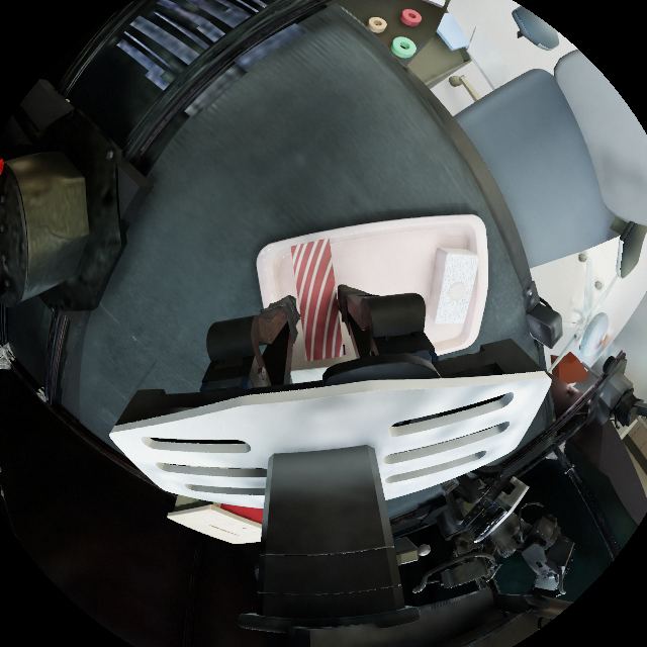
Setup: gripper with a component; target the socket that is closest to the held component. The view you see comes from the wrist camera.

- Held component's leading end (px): (325, 356)
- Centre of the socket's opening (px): (327, 351)
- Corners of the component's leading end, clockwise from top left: (308, 356), (342, 351), (344, 356), (307, 361)
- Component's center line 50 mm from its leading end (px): (314, 282)
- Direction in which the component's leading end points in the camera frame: [0.14, 0.97, 0.20]
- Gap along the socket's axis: 6 mm
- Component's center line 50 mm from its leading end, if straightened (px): (316, 287)
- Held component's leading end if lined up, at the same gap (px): (326, 344)
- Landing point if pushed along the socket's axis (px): (326, 363)

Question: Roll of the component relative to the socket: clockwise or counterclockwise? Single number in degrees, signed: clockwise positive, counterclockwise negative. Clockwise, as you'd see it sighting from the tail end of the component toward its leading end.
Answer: -1.0

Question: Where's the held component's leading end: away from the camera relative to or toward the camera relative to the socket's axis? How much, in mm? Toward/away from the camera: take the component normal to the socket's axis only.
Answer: Toward, 14 mm

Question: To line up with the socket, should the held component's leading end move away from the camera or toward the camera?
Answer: Away

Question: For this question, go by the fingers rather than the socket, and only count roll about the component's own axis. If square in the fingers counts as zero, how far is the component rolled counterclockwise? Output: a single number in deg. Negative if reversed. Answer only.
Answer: 1.4

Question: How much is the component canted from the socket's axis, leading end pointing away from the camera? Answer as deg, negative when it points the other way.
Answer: -16.7

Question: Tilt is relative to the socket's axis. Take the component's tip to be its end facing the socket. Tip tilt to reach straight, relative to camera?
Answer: 16.7° away from the camera.

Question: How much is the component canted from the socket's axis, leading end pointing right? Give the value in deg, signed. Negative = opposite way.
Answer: 0.8

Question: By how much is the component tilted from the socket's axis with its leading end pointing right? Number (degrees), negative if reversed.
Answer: 0.8
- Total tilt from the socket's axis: 16.7 degrees
